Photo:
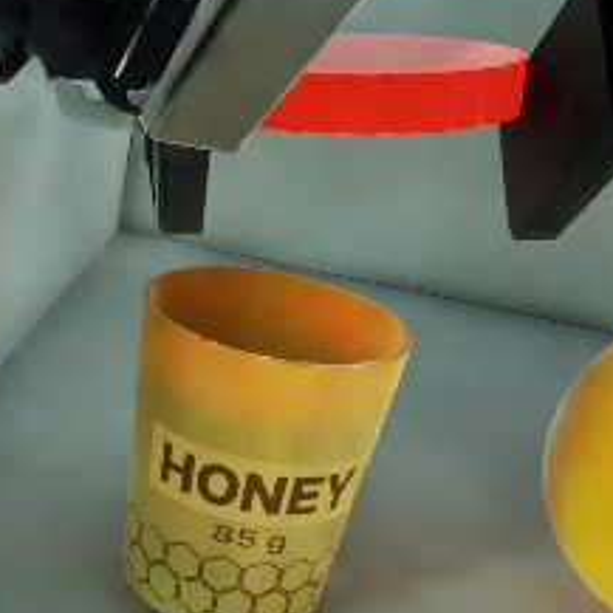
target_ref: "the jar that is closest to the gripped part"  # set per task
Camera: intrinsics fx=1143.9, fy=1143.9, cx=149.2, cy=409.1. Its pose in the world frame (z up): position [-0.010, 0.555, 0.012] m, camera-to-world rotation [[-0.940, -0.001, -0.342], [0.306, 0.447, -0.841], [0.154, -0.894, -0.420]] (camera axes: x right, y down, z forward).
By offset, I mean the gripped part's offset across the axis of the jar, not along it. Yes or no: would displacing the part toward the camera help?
No
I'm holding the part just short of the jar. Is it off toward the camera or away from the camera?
It's off toward the camera.
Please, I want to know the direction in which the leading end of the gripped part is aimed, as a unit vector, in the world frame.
[-0.15, 0.07, -0.99]
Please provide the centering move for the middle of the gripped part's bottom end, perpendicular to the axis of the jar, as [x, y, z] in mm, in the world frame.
[1.7, -5.1, 0.0]
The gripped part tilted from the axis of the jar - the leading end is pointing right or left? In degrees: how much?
9° right
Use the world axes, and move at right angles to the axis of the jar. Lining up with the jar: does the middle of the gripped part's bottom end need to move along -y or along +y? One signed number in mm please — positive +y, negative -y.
-5.1
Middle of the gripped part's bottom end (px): (348, 104)
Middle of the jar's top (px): (277, 311)
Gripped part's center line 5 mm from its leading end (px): (350, 70)
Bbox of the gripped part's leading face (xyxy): [180, 80, 523, 136]
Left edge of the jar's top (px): (144, 283)
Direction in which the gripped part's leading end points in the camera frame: [0.01, 0.91, 0.41]
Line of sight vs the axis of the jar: 71°
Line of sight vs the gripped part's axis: 81°
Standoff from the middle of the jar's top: 35.3 mm
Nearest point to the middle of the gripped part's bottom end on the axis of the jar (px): (323, 96)
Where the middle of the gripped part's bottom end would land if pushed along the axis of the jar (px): (299, 323)
